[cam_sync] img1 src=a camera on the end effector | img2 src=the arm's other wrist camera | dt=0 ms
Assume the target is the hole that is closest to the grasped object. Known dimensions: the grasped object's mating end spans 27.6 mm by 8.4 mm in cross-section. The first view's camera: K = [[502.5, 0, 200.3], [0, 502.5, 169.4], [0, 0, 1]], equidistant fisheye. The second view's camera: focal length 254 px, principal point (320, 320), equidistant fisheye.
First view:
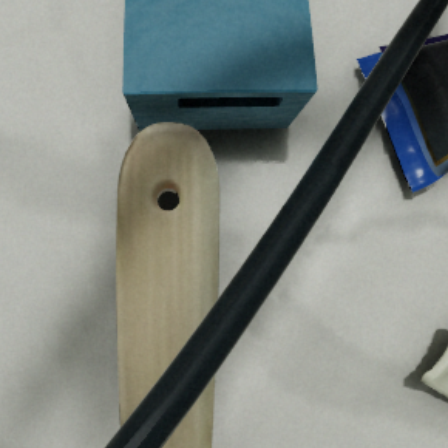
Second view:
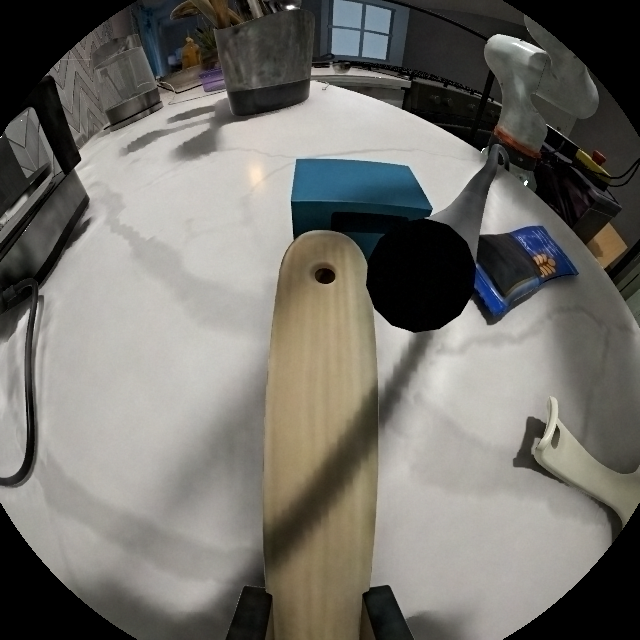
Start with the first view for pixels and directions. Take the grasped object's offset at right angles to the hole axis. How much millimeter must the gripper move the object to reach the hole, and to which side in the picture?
16 mm to the right
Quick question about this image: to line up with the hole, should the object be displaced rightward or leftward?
It should be displaced rightward.
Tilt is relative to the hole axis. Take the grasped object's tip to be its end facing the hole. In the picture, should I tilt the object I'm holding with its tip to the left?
Yes
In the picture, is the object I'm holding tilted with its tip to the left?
No
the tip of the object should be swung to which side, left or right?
left
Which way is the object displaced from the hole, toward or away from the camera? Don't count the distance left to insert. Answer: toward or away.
away
